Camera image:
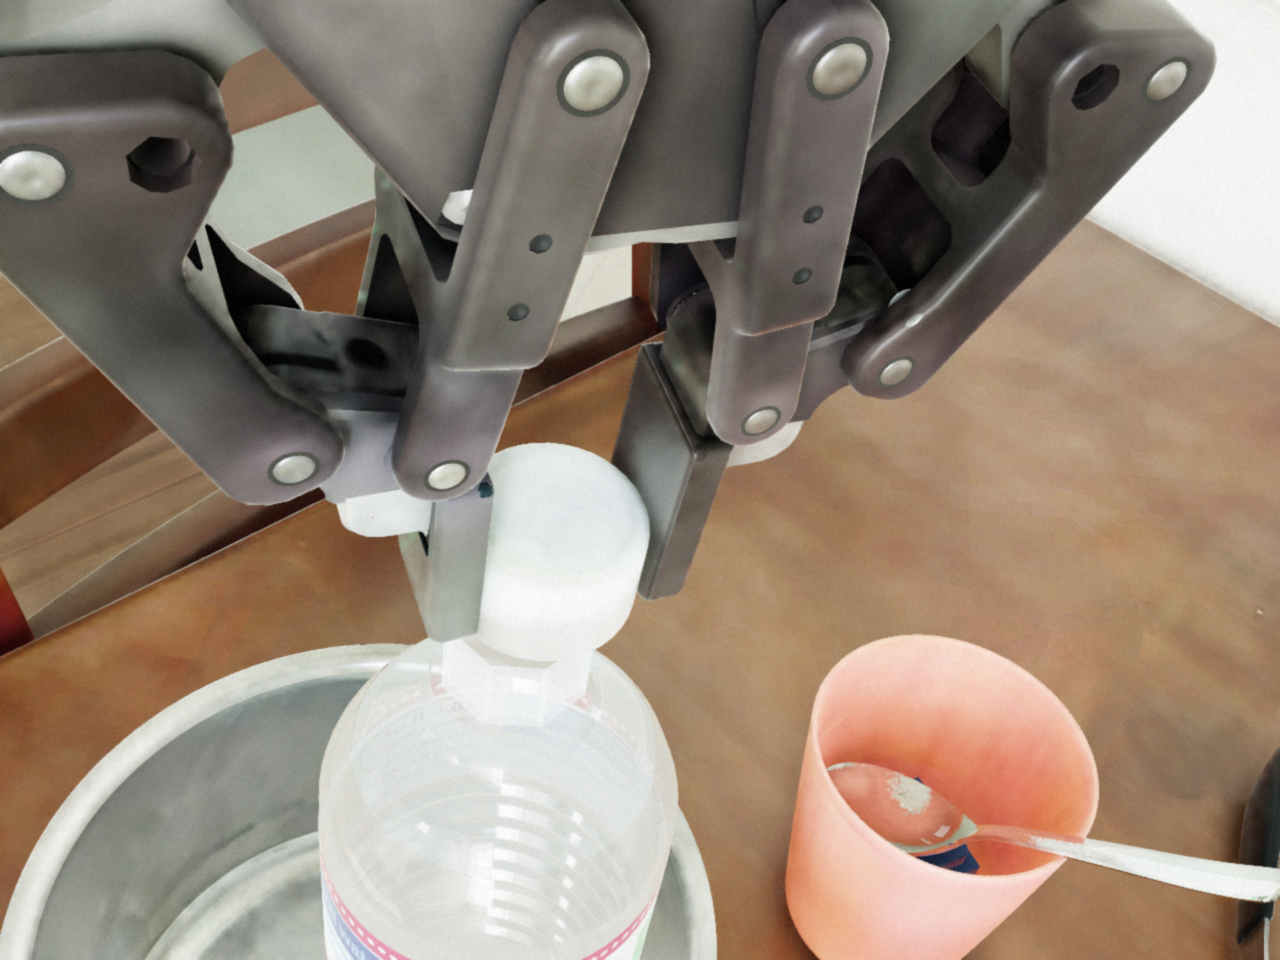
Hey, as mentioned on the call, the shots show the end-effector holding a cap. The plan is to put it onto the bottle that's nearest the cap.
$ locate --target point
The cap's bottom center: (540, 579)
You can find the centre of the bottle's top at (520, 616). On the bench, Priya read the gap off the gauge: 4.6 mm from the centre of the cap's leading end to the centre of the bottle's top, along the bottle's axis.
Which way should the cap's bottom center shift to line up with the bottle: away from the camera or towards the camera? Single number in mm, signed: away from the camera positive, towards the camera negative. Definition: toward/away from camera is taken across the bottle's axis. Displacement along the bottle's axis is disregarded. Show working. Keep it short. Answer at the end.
Bottom at (540, 579), bottle at (520, 616)
Gap along the axis ≈ 4.6 mm
Pushed straight on, it lands at (537, 599)
Its miss has a component of 18.7 px away from the camera
Scale that way ≈ 4.85 px/mm
Offset = 18.7 / 4.85 = 3.9 mm
So: -3.9
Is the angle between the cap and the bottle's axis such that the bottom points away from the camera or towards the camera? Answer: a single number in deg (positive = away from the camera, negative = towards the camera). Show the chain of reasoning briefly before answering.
Bottom at (540, 579)
10 mm back along its center line: (547, 541)
If it were straight, that would be at (545, 535)
The difference has a component of 5.3 px towards the camera
At about 4.8 px/mm, that's 5.3 / 4.8 = 1.1 mm
Its upper end leans asin(1.1 / 10) = 6° that way, so its bottom points away from the camera
So: +6
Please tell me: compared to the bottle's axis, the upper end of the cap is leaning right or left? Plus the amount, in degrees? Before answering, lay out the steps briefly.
Bottom at (540, 579)
10 mm back along its center line: (547, 541)
If it were straight, that would be at (545, 535)
The difference has a component of 2.9 px right
At about 6.66 px/mm, that's 2.9 / 6.66 = 0.4 mm
Its upper end leans asin(0.4 / 10) = 2° that way, so its bottom points left
So: right, 2°
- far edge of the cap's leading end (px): (548, 505)
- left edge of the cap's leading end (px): (443, 566)
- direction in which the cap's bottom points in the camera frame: [-0.17, 0.63, 0.75]
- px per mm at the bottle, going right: 6.4
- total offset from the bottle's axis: 4.5 mm
